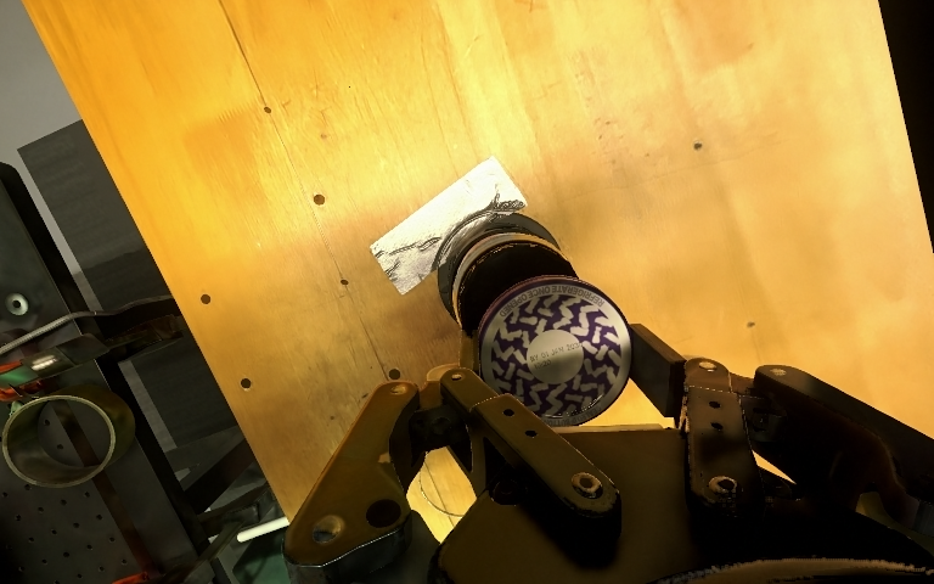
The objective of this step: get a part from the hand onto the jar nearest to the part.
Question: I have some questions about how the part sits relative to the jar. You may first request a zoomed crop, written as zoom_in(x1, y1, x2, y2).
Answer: zoom_in(360, 140, 730, 510)
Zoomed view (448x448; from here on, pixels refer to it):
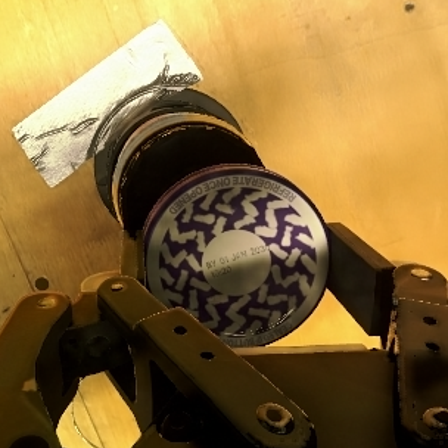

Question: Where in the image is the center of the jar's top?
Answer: (197, 205)

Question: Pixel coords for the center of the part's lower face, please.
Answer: (231, 255)

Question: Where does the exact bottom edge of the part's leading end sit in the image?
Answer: (228, 341)

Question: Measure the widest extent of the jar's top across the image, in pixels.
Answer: 157

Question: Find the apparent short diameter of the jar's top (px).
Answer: 149

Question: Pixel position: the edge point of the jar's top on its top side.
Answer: (199, 126)

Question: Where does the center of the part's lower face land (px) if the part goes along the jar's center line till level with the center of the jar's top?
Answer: (224, 244)

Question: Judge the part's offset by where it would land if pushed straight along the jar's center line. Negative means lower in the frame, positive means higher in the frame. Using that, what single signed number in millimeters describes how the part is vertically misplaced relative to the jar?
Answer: -15.7 mm

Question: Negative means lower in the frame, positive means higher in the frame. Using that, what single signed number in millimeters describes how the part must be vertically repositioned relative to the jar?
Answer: +15.7 mm

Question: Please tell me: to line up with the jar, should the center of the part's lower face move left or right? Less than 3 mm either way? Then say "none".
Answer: left

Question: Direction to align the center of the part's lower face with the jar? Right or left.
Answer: left

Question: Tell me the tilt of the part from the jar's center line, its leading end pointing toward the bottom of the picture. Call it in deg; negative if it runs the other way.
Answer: -1
